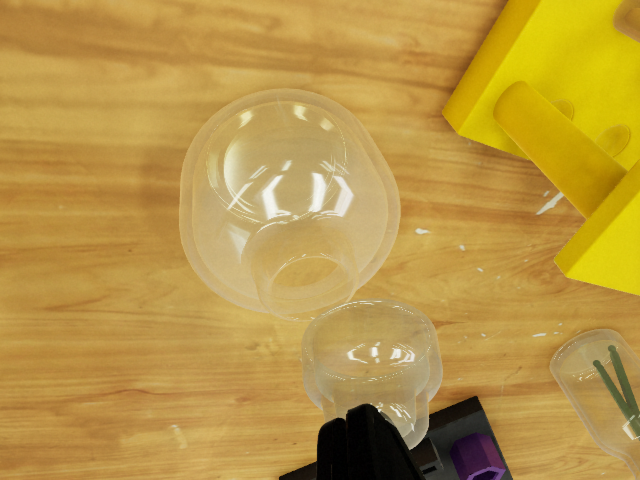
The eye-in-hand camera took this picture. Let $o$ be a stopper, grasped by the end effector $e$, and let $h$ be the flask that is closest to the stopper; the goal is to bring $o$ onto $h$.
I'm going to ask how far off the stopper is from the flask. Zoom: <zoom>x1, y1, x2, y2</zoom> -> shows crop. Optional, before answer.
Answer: <zoom>170, 170, 470, 470</zoom>
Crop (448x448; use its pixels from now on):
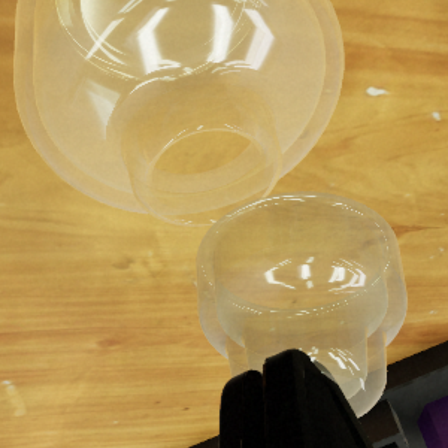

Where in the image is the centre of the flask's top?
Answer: [209, 178]

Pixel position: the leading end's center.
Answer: [296, 256]

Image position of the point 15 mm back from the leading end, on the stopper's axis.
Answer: [303, 323]

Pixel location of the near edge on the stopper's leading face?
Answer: [279, 190]

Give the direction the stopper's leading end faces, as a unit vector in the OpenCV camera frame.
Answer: [-0.01, -0.66, 0.75]

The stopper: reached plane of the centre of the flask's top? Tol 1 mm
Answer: No

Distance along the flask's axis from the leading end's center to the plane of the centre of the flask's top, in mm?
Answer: 15 mm

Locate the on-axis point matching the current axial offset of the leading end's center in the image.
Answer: [224, 237]

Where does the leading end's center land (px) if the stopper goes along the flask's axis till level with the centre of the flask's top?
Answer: [277, 199]

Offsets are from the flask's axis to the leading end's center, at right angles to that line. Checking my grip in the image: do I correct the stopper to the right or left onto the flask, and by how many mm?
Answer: Left, 12 mm

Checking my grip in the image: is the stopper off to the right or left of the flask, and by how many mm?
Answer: Right, 12 mm

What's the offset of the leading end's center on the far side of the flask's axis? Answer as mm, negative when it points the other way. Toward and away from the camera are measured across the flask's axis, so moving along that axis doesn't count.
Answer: 12

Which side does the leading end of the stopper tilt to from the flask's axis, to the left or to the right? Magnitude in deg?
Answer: Right, 11°

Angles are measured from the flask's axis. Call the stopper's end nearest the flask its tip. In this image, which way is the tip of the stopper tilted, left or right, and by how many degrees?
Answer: Right, 11 degrees
